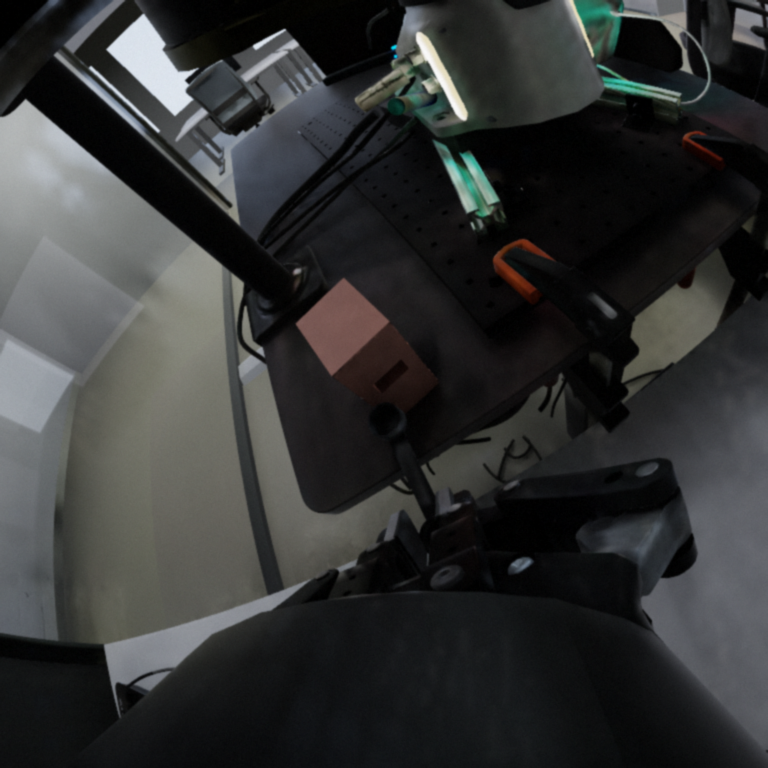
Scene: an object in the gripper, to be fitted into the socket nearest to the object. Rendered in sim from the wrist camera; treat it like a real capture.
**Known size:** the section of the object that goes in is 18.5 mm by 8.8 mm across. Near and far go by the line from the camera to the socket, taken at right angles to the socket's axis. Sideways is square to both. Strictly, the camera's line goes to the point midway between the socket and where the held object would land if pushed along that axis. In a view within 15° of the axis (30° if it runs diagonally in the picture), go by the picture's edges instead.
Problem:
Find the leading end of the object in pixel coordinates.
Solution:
(380, 407)
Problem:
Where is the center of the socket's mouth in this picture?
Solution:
(391, 376)
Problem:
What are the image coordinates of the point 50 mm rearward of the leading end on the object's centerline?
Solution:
(420, 490)
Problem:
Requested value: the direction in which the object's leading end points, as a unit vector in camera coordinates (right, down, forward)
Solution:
[-0.38, -0.75, 0.54]
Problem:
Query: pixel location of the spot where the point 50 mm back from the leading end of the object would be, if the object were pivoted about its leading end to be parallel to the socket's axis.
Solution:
(435, 477)
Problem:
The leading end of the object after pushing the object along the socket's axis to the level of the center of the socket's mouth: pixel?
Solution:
(372, 397)
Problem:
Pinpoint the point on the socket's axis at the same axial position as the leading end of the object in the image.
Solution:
(399, 386)
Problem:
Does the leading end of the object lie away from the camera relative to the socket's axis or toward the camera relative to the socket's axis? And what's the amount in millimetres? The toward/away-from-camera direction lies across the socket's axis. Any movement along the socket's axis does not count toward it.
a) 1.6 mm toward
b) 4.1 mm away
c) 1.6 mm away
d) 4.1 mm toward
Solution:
b
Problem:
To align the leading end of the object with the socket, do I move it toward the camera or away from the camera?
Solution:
toward
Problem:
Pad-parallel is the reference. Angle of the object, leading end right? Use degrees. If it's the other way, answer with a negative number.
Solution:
-1
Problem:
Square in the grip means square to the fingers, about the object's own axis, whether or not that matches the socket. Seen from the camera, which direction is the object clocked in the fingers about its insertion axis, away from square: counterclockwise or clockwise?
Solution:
counterclockwise
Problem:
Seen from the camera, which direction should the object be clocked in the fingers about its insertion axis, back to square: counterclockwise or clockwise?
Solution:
clockwise
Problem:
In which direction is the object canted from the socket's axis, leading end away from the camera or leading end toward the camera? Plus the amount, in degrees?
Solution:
toward, 4°
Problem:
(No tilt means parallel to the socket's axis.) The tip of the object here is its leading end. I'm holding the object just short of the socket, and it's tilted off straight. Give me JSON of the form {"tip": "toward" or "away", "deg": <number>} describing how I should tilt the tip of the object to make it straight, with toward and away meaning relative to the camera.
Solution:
{"tip": "away", "deg": 4}
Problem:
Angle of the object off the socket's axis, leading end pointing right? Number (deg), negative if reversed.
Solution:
11
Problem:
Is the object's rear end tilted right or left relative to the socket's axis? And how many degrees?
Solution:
left, 11°
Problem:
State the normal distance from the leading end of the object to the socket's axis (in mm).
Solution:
15.3 mm
